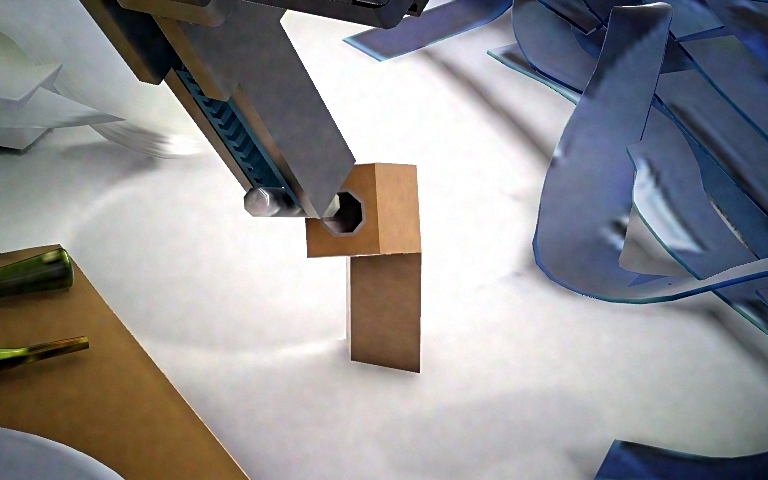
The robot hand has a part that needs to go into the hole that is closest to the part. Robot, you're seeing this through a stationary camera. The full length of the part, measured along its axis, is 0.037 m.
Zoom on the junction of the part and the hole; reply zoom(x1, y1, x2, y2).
zoom(280, 140, 400, 260)
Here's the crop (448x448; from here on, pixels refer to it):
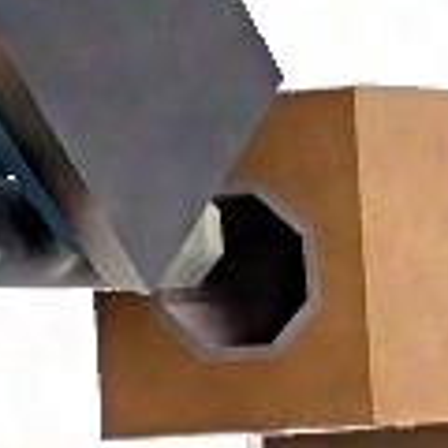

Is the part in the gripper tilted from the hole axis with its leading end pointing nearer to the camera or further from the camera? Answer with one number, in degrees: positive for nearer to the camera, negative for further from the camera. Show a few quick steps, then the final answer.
If it were straight, the part would be seen about 24° from end-on
It's seen about 25° from end-on
Its back end leans 25 - 24 = 1° further from the camera, so its leading end points nearer to the camera
Answer: +1

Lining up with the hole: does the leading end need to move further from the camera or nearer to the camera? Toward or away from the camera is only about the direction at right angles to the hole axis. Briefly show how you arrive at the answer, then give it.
Leading end at [180, 236], hole at [232, 270]
Gap along the axis ≈ 2.7 mm
Pushed straight in, it lands at [198, 236]
Its miss has a component of 34.1 px further from the camera
Scale that way ≈ 14.4 px/mm
Offset = 34.1 / 14.4 = 2.4 mm
Answer: nearer

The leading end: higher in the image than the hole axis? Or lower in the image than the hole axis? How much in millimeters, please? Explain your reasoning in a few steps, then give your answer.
Leading end at [180, 236], hole at [232, 270]
Gap along the axis ≈ 2.7 mm
Pushed straight in, it lands at [198, 236]
Its miss has a component of 34.3 px toward the top of the picture
Scale that way ≈ 15.78 px/mm
Offset = 34.3 / 15.78 = 2.2 mm
Answer: 2.2 mm higher
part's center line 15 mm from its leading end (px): [75, 234]
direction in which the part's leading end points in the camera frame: [0.40, -0.01, 0.91]
